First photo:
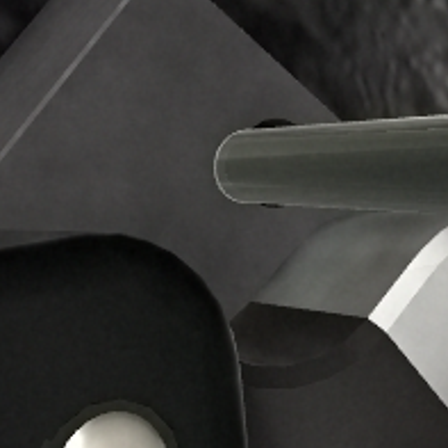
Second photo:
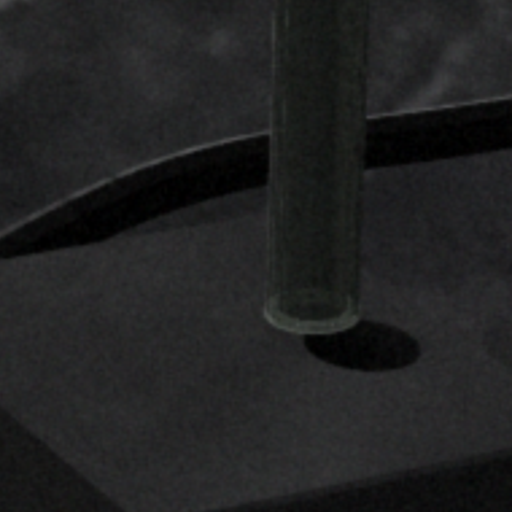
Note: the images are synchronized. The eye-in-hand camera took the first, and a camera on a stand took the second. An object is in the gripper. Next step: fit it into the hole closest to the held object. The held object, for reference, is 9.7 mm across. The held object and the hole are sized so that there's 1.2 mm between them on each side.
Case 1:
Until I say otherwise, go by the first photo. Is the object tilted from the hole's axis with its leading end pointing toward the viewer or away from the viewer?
away
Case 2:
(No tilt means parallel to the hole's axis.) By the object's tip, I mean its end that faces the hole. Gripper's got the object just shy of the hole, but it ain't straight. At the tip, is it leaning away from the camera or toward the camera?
Away
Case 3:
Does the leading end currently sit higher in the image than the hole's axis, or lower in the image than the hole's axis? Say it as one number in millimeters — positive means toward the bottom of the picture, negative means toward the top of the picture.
0
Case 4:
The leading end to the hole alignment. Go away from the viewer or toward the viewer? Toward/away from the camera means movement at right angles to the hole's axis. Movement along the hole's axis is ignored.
away
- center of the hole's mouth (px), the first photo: (275, 162)
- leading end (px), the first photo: (246, 165)
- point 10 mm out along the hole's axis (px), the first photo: (306, 162)
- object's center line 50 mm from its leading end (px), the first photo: (404, 164)
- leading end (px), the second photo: (311, 315)
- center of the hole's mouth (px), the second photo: (362, 345)
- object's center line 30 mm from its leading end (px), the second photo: (320, 41)
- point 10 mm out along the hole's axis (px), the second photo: (372, 257)
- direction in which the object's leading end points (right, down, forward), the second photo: [-0.01, 0.92, 0.39]
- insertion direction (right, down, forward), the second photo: [-0.07, 0.91, 0.41]
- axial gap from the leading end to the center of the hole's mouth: 2 mm
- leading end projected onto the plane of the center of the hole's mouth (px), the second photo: (309, 334)
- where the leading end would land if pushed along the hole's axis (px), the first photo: (240, 165)
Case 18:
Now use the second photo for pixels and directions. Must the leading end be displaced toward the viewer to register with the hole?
yes
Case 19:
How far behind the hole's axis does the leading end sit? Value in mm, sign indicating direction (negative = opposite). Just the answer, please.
1
